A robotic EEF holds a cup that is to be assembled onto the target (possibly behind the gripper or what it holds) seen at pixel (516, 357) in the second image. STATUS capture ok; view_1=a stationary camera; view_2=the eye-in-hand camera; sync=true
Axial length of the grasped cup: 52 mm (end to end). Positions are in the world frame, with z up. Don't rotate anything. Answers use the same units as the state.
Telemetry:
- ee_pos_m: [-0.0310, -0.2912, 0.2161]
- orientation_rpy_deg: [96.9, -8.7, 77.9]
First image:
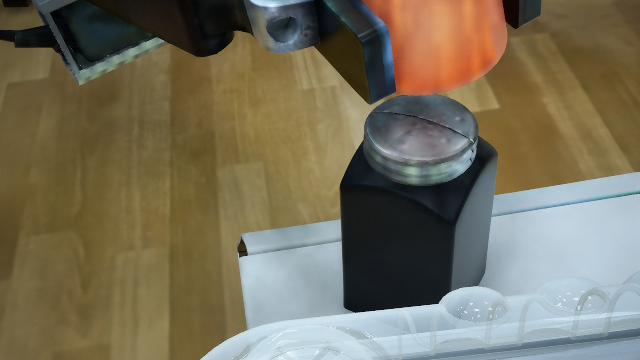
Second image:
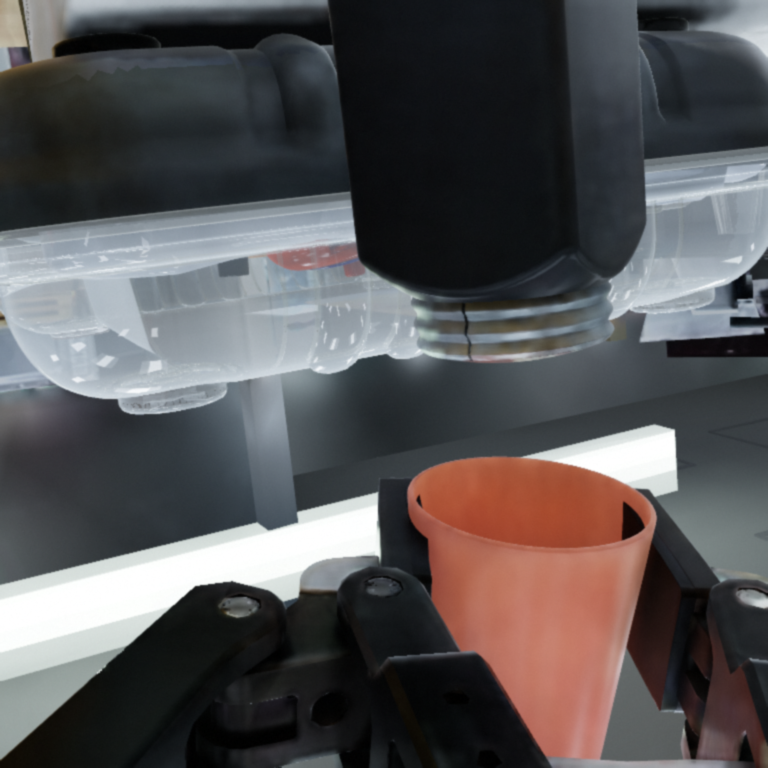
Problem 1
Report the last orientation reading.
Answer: [96.9, -8.7, 77.9]

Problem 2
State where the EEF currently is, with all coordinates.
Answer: [-0.0310, -0.2912, 0.2161]
